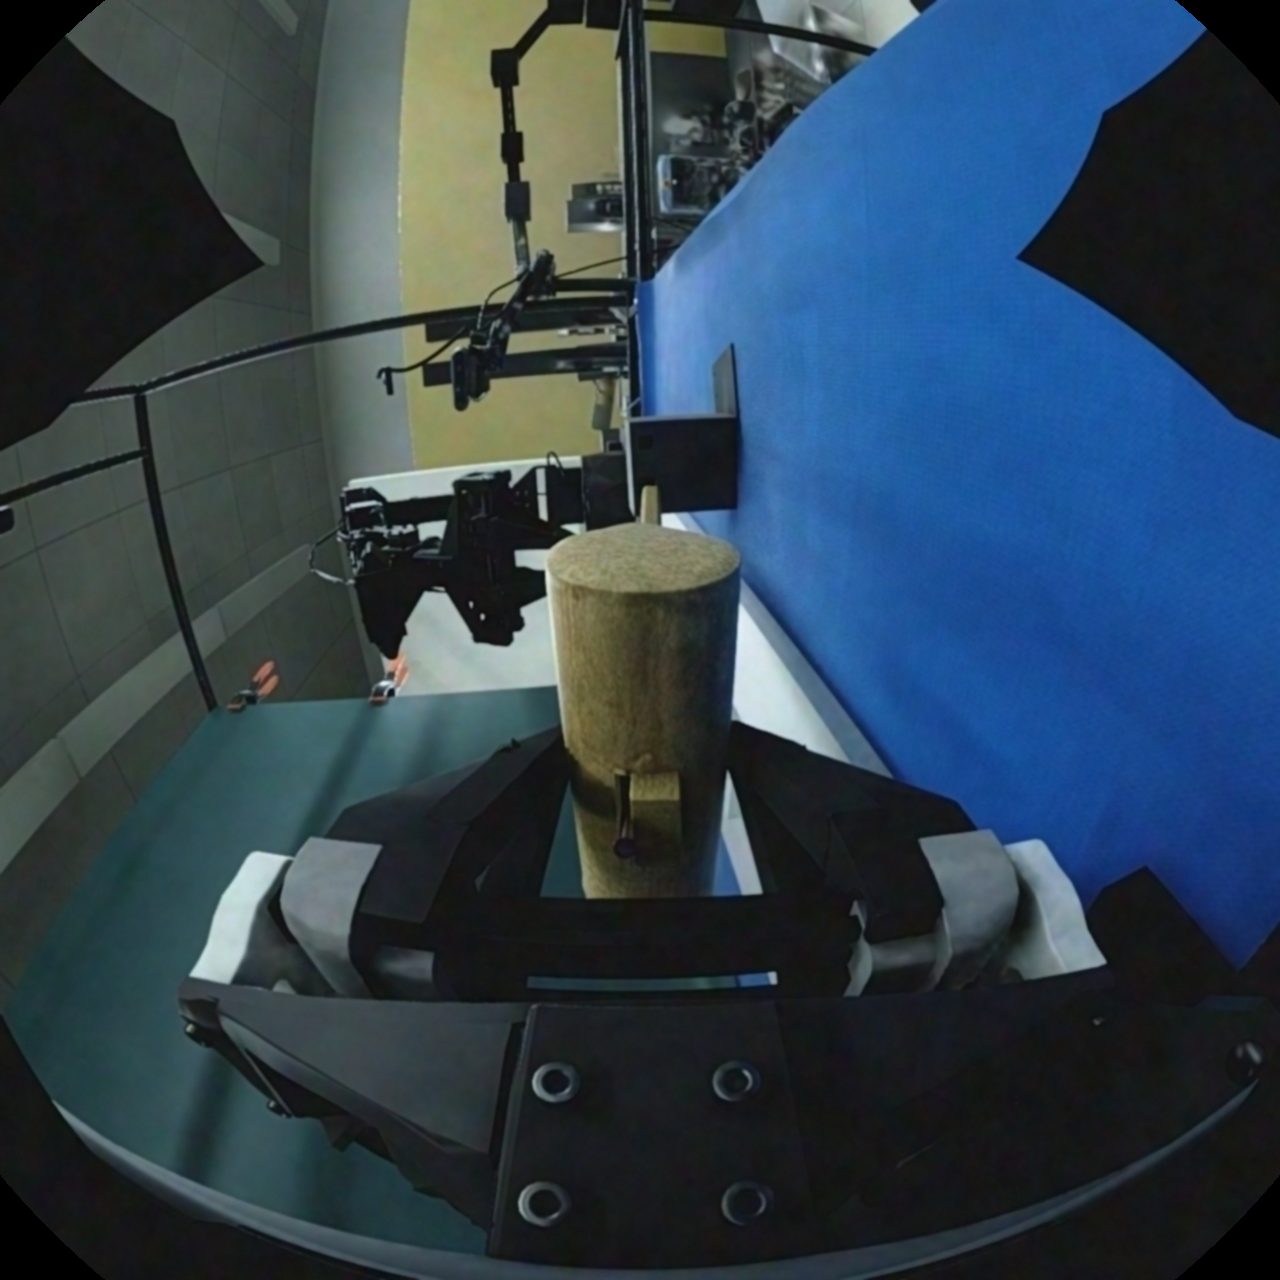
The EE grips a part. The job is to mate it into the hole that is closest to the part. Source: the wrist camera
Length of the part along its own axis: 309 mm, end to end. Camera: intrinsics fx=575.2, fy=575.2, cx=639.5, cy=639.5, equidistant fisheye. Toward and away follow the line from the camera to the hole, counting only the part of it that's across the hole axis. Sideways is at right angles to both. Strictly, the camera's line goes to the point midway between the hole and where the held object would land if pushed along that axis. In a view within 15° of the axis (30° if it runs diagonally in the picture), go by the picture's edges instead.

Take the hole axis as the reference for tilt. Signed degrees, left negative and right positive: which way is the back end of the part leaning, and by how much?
-7°
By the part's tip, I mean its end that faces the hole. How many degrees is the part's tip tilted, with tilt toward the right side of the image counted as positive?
7°
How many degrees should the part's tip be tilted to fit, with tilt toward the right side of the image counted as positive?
-7°
